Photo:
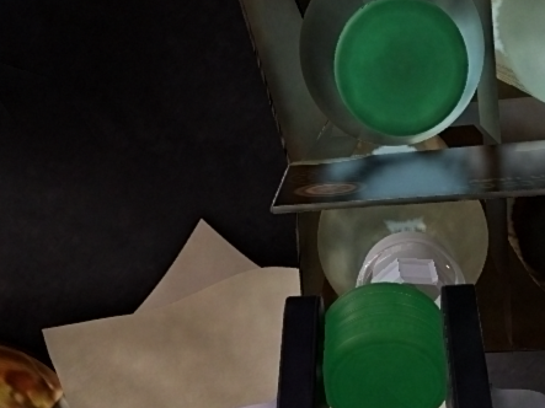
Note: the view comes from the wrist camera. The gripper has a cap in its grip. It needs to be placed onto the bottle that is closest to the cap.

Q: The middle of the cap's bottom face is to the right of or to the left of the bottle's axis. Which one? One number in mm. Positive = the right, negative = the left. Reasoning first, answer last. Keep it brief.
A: Leading end at (383, 328), bottle at (415, 320)
Gap along the axis ≈ 3.6 mm
Pushed straight on, it lands at (383, 322)
Its miss has a component of 32.0 px to the left
Scale that way ≈ 4.8 px/mm
Offset = 32.0 / 4.8 = 6.7 mm
Answer: -6.7
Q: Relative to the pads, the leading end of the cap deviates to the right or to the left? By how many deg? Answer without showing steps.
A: Left, 1 degree
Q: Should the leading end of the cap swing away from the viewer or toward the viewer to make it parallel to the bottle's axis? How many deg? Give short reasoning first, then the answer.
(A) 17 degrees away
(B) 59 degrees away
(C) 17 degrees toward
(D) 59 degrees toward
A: If it were straight, the cap would be seen about 20° from end-on
It's seen about 37° from end-on
Its tail end leans 37 - 20 = 17° away from the viewer, so its leading end points toward the viewer
Answer: A
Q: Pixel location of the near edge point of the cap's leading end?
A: (377, 277)
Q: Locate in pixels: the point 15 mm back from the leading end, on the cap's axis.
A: (385, 376)
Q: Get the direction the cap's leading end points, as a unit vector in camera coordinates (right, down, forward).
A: [-0.04, -0.63, 0.78]
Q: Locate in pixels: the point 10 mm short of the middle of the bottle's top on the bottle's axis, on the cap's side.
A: (417, 337)
